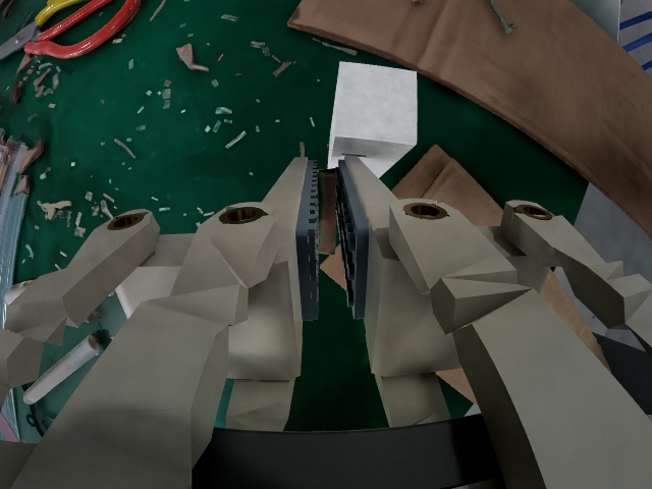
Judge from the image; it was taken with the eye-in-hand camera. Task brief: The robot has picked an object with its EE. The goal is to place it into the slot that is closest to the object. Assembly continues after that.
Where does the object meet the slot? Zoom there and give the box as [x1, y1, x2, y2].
[240, 110, 410, 280]
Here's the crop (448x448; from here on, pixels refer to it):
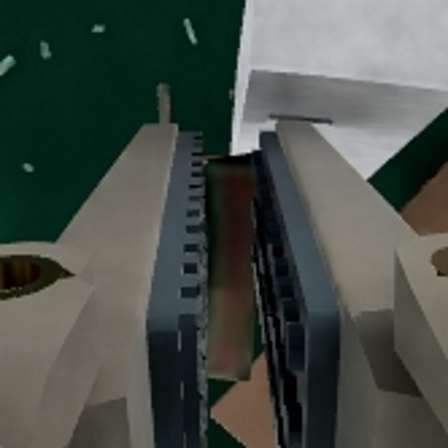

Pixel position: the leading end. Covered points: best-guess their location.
[238, 151]

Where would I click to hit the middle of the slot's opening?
[300, 119]

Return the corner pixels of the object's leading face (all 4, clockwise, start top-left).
[207, 148], [267, 150], [270, 153], [211, 152]

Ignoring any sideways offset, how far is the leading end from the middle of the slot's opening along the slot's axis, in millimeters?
5.6 mm

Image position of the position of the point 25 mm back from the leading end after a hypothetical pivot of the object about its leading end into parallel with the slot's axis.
[224, 343]

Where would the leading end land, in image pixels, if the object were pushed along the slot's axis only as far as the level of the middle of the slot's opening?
[241, 109]

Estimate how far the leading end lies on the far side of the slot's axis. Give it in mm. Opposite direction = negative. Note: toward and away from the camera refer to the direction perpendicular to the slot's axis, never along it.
-2.8

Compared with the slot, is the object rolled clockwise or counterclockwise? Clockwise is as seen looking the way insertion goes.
counterclockwise

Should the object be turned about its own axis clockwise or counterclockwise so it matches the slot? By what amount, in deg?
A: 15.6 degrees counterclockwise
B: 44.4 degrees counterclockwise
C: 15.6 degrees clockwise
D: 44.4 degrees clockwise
C

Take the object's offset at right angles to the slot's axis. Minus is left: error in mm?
-7.8 mm

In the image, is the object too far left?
Yes

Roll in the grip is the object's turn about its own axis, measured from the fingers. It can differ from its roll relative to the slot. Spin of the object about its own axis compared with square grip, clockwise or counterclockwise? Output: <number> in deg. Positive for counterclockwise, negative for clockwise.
14.6
